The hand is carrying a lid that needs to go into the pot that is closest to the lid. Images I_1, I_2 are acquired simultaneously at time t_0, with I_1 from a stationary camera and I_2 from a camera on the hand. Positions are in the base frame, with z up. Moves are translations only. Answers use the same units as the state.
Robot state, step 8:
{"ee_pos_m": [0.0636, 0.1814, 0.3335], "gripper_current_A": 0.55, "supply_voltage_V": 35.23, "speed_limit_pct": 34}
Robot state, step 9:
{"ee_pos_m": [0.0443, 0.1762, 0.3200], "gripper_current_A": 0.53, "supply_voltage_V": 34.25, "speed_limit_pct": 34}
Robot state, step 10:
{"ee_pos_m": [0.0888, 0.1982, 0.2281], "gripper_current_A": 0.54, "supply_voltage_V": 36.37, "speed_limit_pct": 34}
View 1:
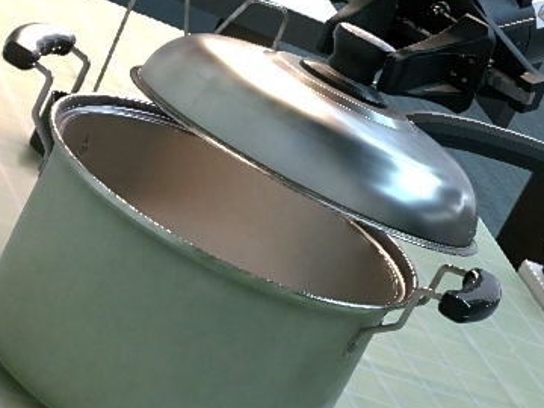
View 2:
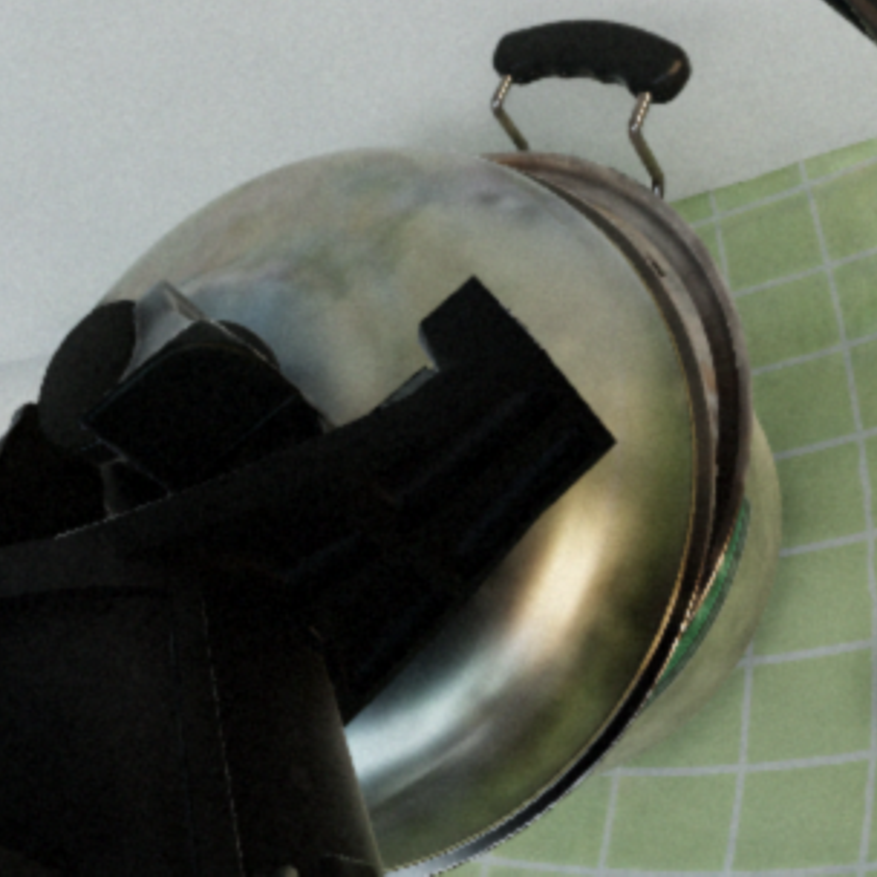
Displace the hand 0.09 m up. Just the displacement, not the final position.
[0.0000, 0.0000, 0.0900]
